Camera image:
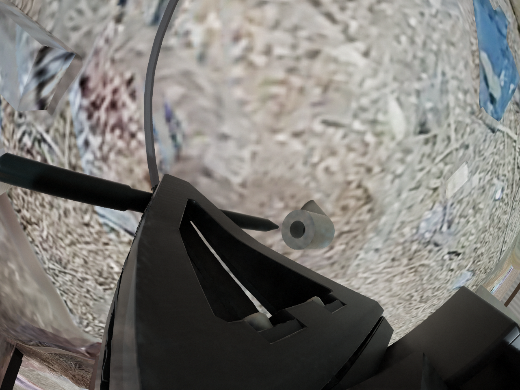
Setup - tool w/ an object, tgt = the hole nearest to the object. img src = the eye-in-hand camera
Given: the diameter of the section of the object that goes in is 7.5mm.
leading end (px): (278, 227)
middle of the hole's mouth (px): (297, 229)
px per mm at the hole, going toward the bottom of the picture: 1.5
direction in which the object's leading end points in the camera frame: [0.61, 0.20, 0.76]
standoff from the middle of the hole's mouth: 20.6 mm
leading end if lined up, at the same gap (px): (278, 227)
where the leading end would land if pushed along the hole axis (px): (297, 229)

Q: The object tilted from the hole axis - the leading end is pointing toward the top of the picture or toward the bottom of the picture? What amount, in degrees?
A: down, 1°

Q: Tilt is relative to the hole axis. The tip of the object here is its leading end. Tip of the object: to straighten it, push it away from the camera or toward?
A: Toward
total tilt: 4°
